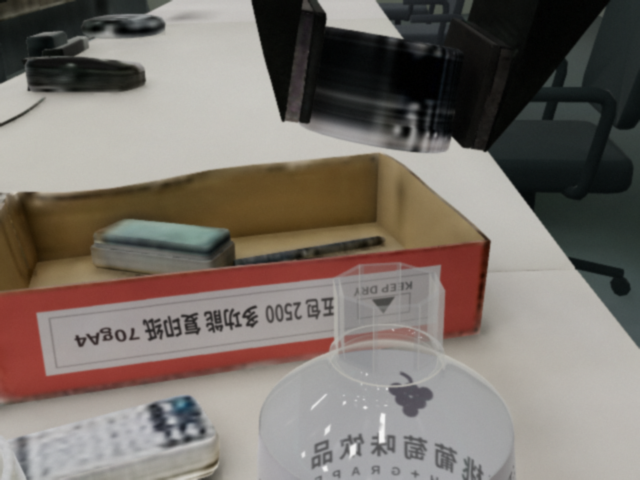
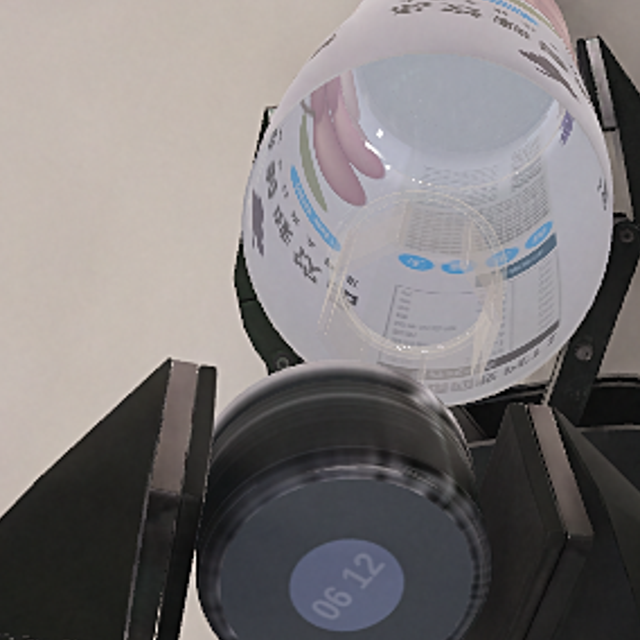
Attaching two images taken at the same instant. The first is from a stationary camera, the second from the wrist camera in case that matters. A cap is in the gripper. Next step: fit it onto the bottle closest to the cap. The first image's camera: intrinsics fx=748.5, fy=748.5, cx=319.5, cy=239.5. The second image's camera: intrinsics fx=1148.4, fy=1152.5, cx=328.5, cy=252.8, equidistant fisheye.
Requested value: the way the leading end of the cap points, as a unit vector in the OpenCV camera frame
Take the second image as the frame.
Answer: [-0.07, -0.33, 0.94]
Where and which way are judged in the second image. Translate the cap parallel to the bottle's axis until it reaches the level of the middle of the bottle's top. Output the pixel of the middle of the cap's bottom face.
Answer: (371, 343)
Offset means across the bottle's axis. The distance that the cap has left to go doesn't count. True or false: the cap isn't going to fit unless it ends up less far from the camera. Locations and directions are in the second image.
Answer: True
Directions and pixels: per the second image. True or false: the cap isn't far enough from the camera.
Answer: False
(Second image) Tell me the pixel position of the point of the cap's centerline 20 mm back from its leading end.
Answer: (347, 586)
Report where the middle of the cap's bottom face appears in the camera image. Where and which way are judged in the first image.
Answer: (373, 136)
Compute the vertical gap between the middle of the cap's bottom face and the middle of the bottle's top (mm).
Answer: 36 mm
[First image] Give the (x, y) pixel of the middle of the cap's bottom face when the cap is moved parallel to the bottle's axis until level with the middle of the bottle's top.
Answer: (372, 292)
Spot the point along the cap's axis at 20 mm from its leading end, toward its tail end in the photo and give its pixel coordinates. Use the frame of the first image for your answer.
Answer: (391, 38)
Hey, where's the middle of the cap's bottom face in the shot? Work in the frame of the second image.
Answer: (333, 484)
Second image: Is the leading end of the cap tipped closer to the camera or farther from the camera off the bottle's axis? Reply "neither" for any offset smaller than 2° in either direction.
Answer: farther
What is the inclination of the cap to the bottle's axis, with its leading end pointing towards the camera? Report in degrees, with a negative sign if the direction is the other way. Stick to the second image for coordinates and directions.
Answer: -5.3
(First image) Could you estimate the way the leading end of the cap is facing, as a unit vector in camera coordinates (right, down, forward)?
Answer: [-0.17, 0.95, 0.26]
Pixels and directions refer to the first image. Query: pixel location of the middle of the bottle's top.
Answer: (388, 283)
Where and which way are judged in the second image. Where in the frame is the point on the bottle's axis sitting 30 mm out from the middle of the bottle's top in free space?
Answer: (385, 438)
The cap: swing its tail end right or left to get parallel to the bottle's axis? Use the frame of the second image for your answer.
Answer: left
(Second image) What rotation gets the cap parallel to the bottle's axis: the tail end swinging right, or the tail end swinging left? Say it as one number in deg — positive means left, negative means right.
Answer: 11.8
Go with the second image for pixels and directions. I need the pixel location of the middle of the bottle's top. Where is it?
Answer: (408, 327)
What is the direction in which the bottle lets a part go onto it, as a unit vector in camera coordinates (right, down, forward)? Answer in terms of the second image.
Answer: [0.15, -0.38, 0.91]
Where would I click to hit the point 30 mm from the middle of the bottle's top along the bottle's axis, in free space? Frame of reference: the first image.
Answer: (390, 158)
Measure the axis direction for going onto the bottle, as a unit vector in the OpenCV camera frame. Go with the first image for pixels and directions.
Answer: [0.02, 0.93, 0.38]
